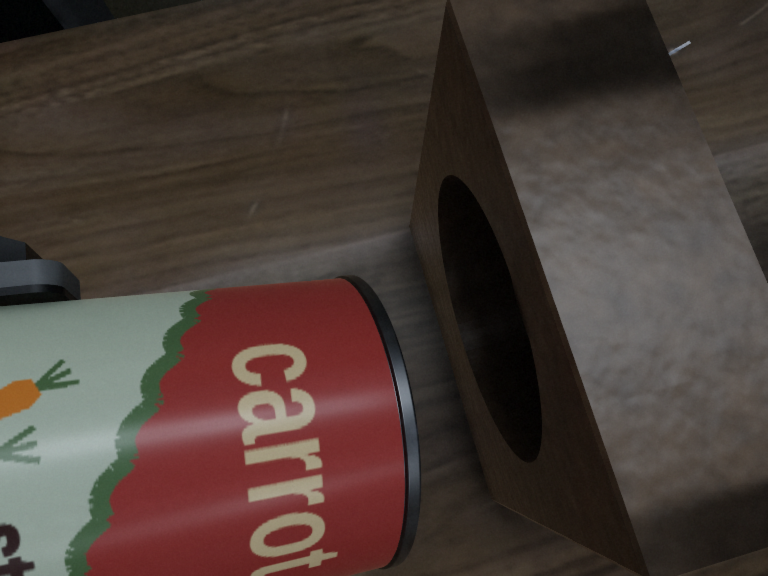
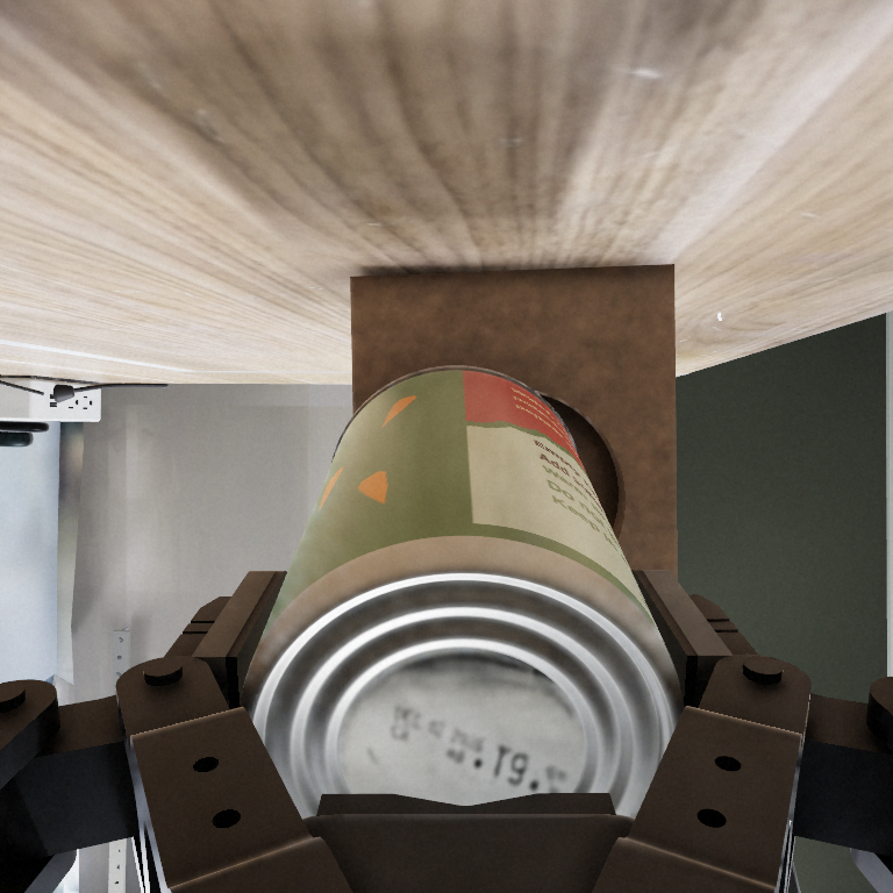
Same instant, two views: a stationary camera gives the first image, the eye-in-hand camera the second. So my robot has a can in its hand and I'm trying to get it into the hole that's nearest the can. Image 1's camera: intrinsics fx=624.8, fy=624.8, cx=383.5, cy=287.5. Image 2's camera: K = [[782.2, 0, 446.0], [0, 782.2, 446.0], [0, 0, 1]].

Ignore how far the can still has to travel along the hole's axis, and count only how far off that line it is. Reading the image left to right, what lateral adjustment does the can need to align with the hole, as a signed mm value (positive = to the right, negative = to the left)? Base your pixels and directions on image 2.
+14 mm

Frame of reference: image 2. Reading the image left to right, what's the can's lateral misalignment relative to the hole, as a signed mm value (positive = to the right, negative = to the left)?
-14 mm

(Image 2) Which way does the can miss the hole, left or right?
left

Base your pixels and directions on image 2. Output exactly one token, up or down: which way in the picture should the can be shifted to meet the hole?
down

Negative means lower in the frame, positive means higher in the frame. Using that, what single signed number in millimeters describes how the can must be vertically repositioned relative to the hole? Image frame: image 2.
-6 mm

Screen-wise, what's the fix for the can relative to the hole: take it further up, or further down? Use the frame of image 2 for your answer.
Take it further down on the screen.

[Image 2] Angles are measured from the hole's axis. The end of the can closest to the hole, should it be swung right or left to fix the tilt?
It should be swung right.

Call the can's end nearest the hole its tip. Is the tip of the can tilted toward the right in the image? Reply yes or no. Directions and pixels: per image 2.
no

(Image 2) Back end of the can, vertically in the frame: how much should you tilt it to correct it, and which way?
18°, up

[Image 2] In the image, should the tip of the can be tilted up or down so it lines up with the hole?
down

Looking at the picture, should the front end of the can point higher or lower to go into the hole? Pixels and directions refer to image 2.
lower
